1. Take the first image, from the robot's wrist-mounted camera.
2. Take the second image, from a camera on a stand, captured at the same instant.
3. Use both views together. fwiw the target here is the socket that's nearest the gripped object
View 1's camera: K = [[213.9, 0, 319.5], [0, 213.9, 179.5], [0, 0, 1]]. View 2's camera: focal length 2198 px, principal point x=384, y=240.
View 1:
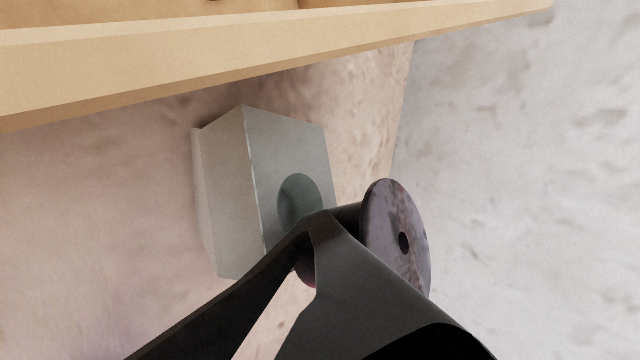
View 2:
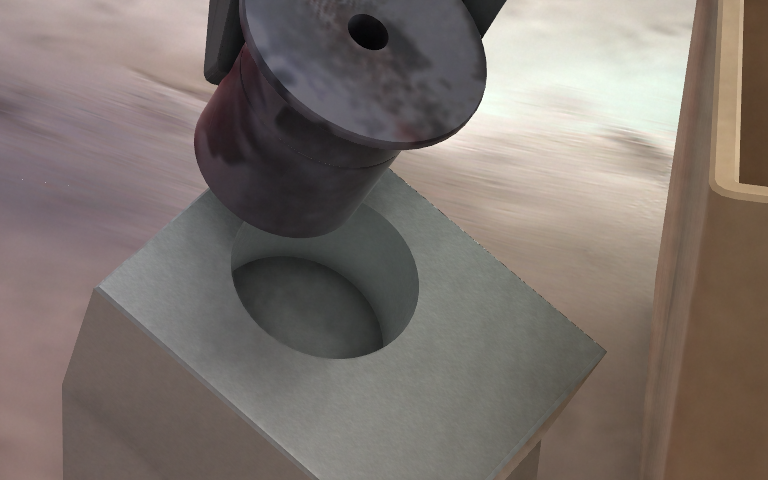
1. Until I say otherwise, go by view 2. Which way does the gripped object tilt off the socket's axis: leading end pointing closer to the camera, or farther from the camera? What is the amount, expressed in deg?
closer, 5°

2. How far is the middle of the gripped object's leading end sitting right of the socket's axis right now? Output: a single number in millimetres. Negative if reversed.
-17

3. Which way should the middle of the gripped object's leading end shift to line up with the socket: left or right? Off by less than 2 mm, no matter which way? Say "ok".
right

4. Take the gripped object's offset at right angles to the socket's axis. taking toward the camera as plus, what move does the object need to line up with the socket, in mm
+12 mm

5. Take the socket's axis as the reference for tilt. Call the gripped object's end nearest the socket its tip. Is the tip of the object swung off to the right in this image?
No.

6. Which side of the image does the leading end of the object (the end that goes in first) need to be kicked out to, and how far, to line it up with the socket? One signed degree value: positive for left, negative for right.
-7°
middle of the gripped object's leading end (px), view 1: x=317, y=248
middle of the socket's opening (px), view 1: x=303, y=207
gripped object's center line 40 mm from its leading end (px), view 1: x=394, y=243
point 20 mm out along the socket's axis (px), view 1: x=334, y=202
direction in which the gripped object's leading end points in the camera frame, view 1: [-0.71, 0.25, 0.66]
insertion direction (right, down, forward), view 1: [-0.81, 0.17, 0.57]
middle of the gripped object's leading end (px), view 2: x=276, y=164
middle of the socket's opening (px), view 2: x=325, y=272
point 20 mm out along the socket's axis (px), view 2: x=352, y=219
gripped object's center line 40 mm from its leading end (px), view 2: x=360, y=43
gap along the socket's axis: 9 mm
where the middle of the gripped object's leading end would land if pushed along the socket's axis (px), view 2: x=266, y=189
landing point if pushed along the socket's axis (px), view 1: x=302, y=248
